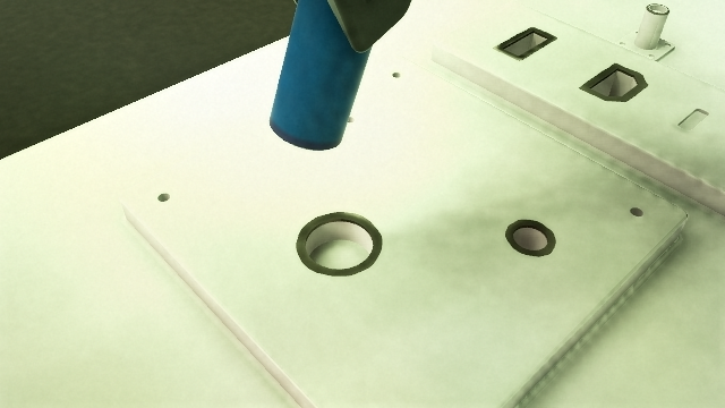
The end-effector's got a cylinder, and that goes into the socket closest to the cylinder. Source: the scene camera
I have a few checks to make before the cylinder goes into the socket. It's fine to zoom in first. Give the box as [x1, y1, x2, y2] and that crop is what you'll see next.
[110, 0, 500, 390]
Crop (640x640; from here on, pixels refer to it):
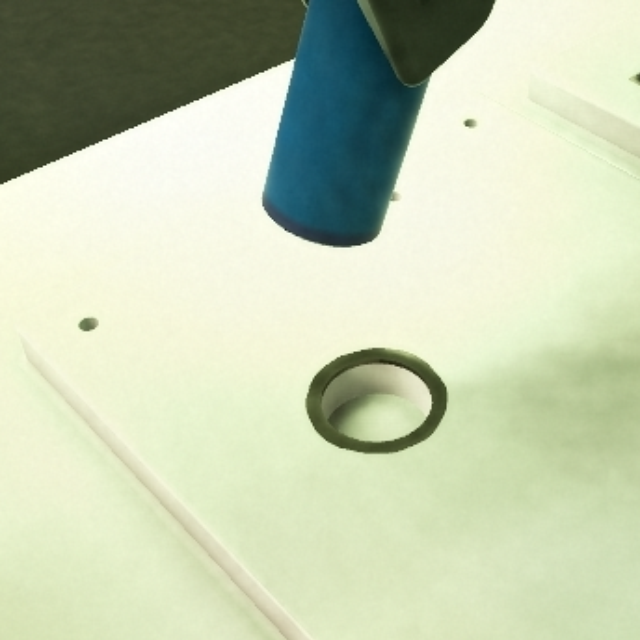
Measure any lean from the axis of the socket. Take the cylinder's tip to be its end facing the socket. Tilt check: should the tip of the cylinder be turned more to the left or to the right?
right
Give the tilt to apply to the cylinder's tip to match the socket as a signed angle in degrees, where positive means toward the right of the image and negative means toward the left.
+17°
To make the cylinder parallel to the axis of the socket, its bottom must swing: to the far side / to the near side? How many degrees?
8 degrees to the far side
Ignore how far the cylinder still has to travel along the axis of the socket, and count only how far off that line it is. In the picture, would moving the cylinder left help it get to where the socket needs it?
No
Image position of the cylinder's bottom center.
(321, 215)
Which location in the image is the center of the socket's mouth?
(376, 399)
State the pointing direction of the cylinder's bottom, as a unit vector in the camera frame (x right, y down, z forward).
[-0.29, 0.78, 0.55]
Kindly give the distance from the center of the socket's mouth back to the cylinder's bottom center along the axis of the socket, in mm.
35.5
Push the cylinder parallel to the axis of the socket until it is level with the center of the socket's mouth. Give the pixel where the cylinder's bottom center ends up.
(333, 398)
